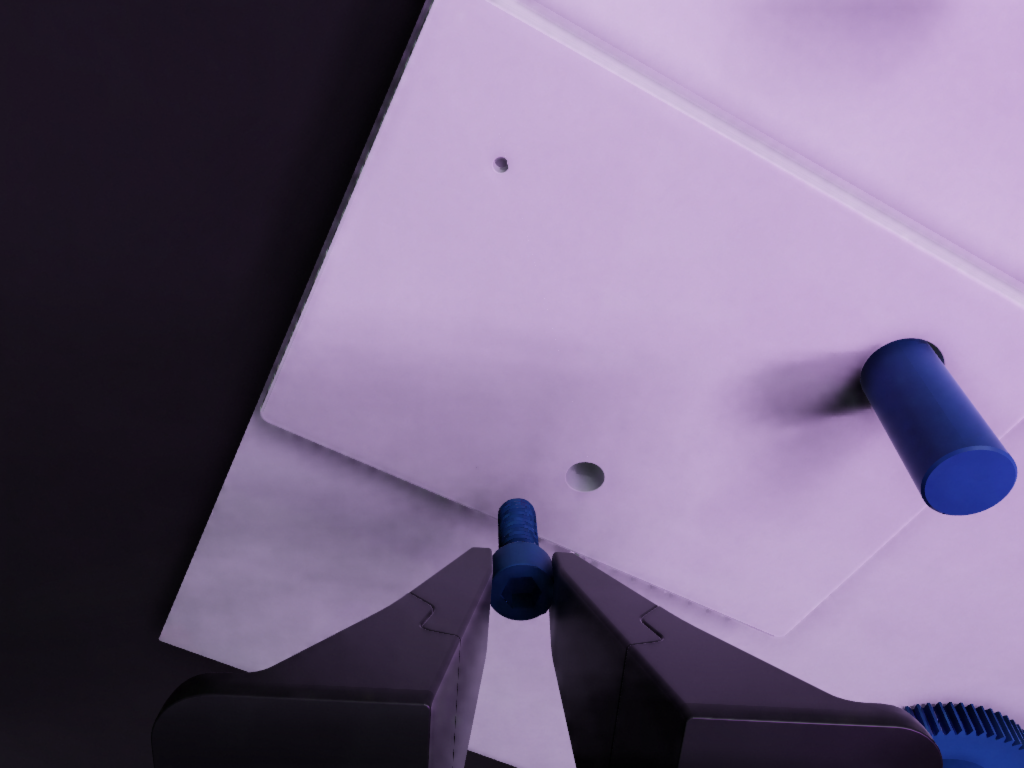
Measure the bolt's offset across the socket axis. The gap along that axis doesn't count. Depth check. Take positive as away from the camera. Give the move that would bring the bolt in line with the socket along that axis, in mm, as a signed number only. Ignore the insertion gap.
+3.7

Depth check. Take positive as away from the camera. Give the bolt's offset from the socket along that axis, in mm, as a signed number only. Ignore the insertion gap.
-3.7

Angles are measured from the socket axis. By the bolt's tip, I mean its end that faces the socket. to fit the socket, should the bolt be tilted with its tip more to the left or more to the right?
right

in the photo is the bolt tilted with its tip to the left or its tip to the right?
left

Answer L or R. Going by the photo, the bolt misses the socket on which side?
L

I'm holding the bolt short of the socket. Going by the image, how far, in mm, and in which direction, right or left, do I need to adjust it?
15.3 mm, right

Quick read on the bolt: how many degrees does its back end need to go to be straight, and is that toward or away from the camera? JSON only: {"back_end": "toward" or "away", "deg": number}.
{"back_end": "away", "deg": 11}

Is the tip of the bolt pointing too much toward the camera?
No

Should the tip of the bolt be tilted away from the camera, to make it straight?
No
